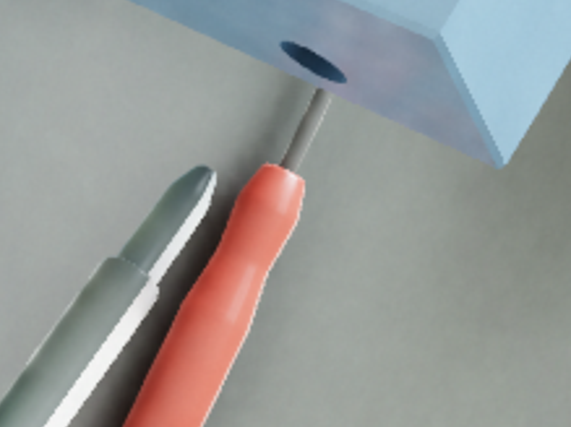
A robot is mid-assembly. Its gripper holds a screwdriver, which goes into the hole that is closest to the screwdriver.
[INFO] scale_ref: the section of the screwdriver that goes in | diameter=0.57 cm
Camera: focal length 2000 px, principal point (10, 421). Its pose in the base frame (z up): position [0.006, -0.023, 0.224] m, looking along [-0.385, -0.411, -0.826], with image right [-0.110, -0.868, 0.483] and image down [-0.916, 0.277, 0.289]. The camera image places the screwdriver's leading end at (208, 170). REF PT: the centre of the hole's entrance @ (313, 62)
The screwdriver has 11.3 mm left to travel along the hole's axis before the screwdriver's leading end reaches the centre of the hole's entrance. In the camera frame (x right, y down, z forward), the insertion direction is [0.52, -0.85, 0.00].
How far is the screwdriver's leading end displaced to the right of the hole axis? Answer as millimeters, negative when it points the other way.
-2.9
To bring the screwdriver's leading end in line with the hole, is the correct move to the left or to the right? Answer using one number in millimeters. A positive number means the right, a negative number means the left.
2.9
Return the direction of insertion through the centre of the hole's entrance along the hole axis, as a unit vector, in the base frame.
[0.72, -0.69, 0.00]
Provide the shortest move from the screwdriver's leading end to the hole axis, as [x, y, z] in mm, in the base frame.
[1.0, 1.1, 7.0]
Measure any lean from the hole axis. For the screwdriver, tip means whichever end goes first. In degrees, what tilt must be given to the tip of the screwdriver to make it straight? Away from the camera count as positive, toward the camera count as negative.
-18°
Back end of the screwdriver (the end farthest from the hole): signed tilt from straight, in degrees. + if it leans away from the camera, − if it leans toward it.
-18°
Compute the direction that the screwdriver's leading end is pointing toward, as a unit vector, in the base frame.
[0.52, -0.83, -0.21]
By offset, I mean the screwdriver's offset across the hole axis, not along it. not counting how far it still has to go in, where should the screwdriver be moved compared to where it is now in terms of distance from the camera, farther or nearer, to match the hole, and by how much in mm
nearer, 6.5 mm
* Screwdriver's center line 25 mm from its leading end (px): (49, 387)
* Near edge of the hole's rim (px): (318, 54)
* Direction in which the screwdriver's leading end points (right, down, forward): [0.56, -0.77, 0.31]
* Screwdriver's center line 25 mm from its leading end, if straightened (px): (59, 414)
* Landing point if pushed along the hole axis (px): (275, 60)
